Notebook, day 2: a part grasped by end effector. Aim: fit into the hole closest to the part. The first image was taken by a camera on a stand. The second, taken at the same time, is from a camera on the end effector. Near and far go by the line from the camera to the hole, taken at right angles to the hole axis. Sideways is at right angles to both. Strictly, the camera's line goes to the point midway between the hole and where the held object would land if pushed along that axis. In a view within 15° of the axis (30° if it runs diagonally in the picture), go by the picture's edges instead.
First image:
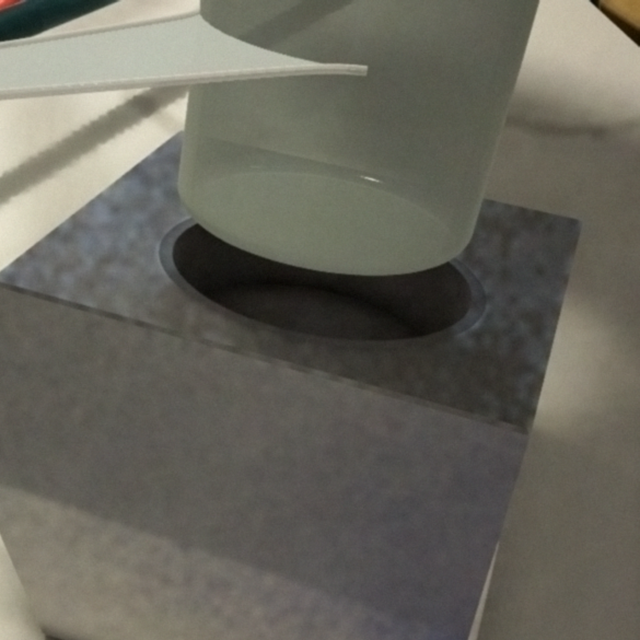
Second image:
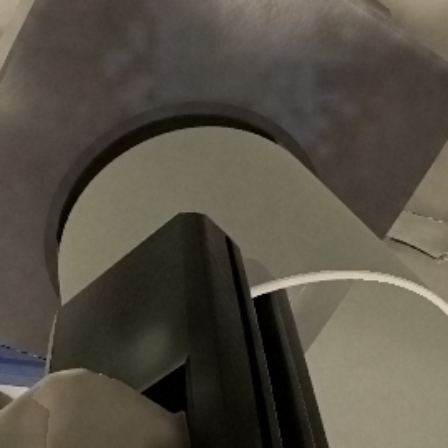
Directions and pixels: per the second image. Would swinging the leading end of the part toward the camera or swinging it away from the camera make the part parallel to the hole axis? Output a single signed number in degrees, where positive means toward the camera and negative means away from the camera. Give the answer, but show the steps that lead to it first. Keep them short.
If it were straight, the part would be seen about 32° from end-on
It's seen about 32° from end-on
Its tail end leans 32 - 32 = 0°
Answer: 0

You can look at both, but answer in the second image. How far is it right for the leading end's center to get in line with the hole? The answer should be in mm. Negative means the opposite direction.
+0.1

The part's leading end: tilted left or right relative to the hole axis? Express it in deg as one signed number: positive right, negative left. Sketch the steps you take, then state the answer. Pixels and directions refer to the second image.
Leading end at [194, 252]
10 mm back along its center line: [210, 283]
If it were straight, that would be at [209, 283]
The difference has a component of 0.7 px right
At about 6.54 px/mm, that's 0.7 / 6.54 = 0.1 mm
Its tail end leans asin(0.1 / 10) = 1° that way, so its leading end points left
Answer: -1

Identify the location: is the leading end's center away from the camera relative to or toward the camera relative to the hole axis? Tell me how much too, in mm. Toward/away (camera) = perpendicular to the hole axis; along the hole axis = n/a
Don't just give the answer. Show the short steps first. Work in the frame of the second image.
The second image: leading end at [194, 252], hole at [190, 240]
The first image: leading end at [320, 219], hole at [320, 269]
Let g be the gap along the axis, d the offset away from the second image's camera, and s the offset to the right in the second image
s ≈ -0.1 mm
In the second image it looks 2.0 mm out along the axis: 0.52 g + 0.86 d = 2.0
In the first image it looks 7.6 mm out along the axis: 0.92 g - 0.3 d + 0.26 s = 7.6
Solving: g = 7.6 mm, d = -2.2 mm
Answer: 2.2 mm toward
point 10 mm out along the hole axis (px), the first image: [332, 210]
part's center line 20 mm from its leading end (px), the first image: [345, 93]
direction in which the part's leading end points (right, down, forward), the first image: [-0.10, 0.87, 0.47]
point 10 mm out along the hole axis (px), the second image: [203, 269]
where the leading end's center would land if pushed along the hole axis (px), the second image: [184, 231]
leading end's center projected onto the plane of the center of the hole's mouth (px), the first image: [311, 263]
